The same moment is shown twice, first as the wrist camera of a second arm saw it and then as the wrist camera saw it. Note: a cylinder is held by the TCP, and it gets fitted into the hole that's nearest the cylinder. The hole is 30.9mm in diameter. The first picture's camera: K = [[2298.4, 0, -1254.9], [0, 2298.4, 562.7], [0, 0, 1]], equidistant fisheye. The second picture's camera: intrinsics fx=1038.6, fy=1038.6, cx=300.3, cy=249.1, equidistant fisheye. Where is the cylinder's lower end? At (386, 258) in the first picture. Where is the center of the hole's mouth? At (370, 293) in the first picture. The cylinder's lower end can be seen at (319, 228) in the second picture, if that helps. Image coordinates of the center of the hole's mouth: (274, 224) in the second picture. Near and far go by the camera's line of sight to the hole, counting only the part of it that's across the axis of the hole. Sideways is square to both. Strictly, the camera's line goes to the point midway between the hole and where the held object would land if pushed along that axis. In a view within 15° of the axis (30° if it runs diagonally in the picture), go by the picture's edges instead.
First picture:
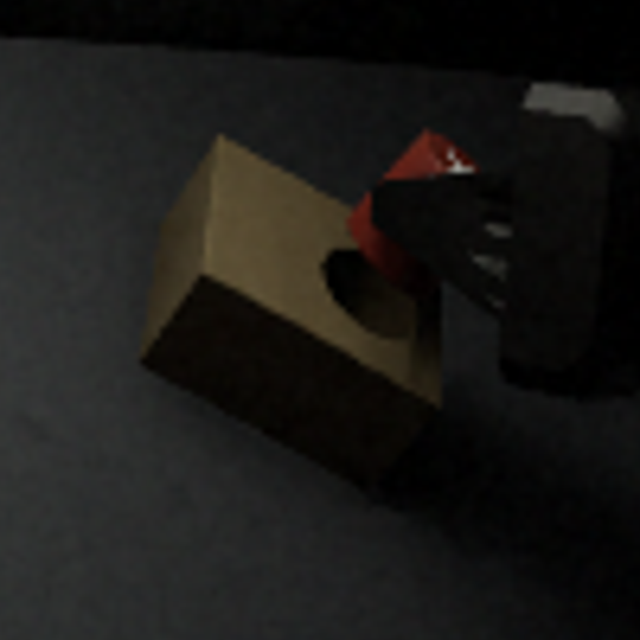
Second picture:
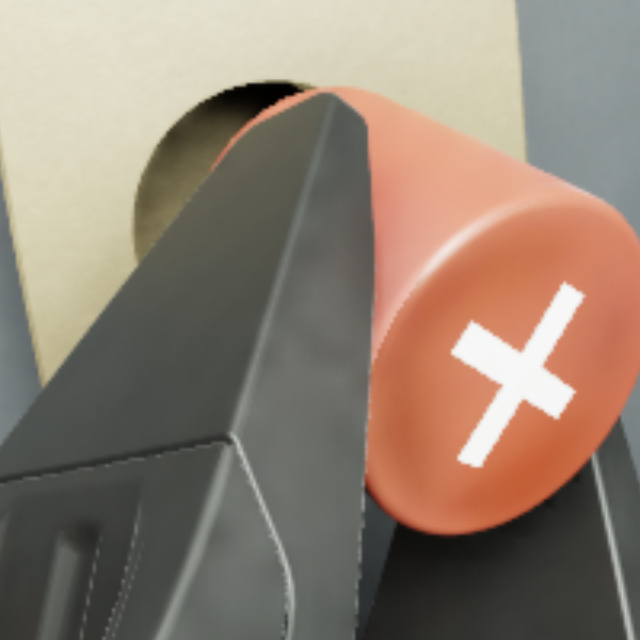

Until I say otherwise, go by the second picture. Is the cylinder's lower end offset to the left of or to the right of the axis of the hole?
Right

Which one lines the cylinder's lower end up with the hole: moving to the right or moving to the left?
Left

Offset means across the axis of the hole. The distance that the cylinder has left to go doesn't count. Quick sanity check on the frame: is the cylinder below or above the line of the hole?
Above

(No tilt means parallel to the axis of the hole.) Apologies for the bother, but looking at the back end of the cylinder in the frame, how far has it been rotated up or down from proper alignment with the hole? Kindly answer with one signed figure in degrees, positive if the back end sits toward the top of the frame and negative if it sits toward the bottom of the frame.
-9°

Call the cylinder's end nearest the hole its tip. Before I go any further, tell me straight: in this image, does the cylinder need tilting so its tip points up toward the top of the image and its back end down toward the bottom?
No

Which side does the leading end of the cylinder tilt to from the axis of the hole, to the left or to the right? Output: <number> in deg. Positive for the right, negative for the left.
-12

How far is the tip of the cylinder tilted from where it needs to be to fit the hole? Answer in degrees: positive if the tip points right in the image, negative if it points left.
-12°
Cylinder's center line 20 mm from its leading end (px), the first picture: (435, 204)
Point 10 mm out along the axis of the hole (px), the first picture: (389, 267)
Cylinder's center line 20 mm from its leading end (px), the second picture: (437, 310)
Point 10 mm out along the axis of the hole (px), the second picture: (301, 245)
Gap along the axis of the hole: 10.6 mm
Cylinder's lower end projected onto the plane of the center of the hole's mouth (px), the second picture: (289, 207)
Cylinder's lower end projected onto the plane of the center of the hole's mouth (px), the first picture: (365, 286)

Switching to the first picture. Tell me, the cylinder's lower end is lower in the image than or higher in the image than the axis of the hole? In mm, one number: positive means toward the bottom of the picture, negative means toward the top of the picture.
-2.1
